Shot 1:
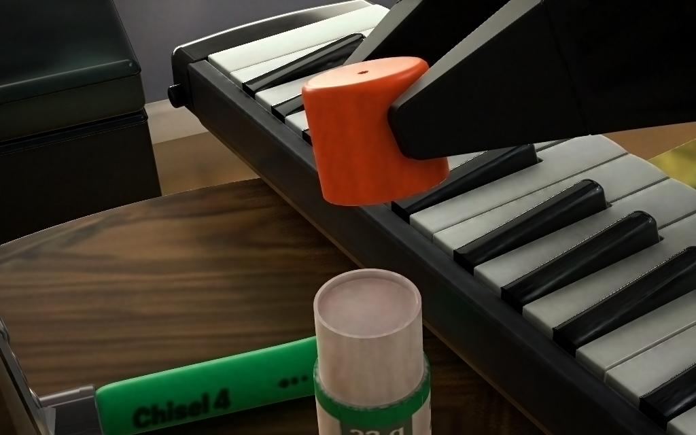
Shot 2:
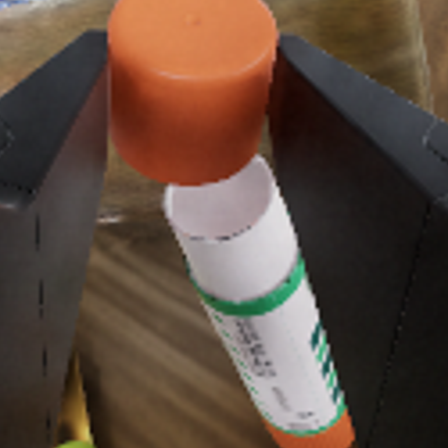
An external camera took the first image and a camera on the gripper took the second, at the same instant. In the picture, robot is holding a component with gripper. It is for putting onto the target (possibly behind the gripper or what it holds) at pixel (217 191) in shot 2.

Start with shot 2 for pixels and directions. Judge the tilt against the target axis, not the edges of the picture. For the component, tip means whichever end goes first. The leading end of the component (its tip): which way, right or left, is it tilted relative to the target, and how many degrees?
Left, 19°
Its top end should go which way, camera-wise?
Away from the camera.
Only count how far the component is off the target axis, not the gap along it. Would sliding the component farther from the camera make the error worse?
No
